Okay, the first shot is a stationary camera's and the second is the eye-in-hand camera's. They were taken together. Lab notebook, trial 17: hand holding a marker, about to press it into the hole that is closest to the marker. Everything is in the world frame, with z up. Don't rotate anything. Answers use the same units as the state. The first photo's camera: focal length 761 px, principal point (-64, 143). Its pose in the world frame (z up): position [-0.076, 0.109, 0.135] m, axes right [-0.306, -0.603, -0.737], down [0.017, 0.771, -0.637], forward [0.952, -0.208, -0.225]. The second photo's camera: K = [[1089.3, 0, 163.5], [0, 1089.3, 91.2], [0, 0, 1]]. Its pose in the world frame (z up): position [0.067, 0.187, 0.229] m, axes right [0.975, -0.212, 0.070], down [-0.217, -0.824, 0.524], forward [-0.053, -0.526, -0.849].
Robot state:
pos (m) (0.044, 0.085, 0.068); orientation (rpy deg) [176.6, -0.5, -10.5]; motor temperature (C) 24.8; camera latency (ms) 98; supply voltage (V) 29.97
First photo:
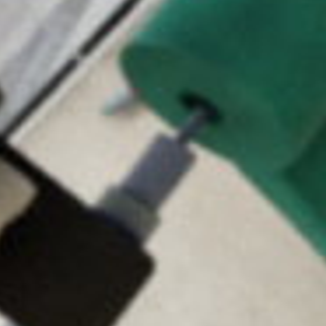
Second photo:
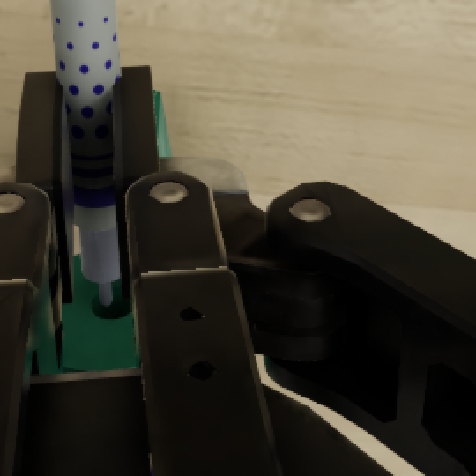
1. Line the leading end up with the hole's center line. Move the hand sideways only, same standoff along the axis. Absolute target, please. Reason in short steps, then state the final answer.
Now at (0.044, 0.085, 0.068)
Move by (0.002, 0.000, 0.000)
x: 0.044 + 0.002 = 0.046
y: 0.085 + 0.000 = 0.085
z: 0.068 + 0.000 = 0.068
Final answer: (0.046, 0.085, 0.068)
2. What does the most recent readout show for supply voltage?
29.97 V
